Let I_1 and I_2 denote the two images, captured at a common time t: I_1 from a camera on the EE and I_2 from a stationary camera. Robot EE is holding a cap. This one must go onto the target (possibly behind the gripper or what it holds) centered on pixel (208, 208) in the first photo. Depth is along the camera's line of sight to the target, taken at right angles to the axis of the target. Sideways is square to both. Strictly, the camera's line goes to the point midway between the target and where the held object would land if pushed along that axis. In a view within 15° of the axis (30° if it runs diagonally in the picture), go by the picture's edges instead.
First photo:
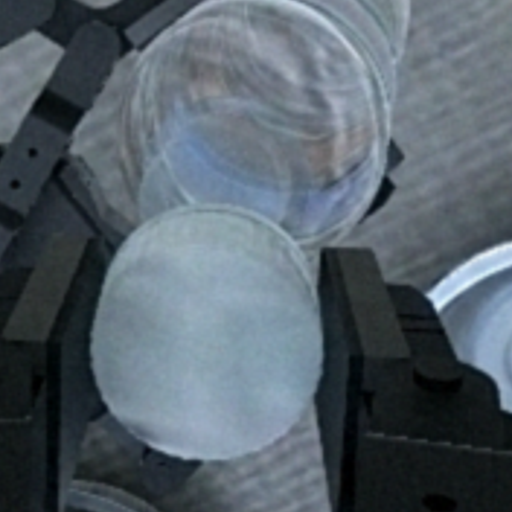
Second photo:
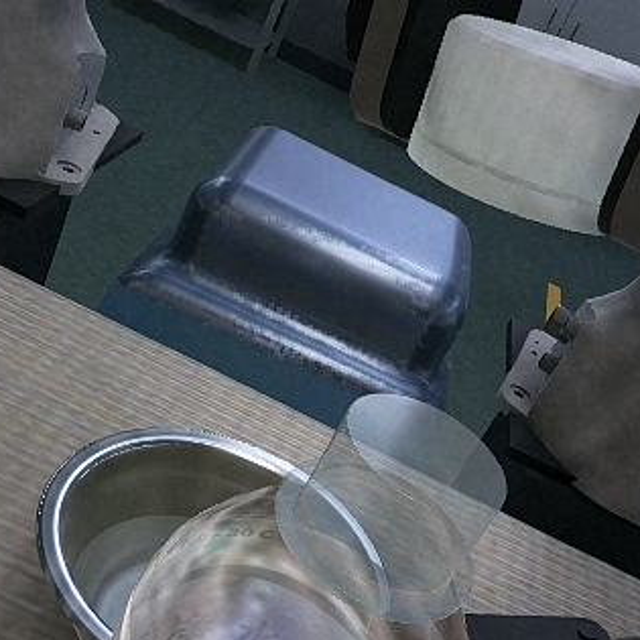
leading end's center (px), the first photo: (209, 307)
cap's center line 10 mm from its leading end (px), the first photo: (206, 336)
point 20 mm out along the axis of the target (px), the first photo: (183, 251)
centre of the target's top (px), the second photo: (428, 450)
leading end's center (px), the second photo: (525, 185)
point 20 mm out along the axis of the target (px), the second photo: (498, 335)
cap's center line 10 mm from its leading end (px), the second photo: (554, 106)
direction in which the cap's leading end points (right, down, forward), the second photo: [-0.28, 0.85, 0.44]
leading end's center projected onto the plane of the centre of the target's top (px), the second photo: (392, 414)
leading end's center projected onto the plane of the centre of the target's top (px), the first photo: (251, 215)

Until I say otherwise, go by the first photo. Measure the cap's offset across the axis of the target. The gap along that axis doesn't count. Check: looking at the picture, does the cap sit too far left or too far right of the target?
Too far right

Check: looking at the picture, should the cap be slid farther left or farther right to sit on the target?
Farther left

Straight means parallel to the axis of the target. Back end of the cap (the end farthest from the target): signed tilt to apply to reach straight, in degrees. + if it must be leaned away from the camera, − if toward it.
7°

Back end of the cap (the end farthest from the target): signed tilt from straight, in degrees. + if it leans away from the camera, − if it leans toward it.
-7°

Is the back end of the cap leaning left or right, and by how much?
Right, 7°
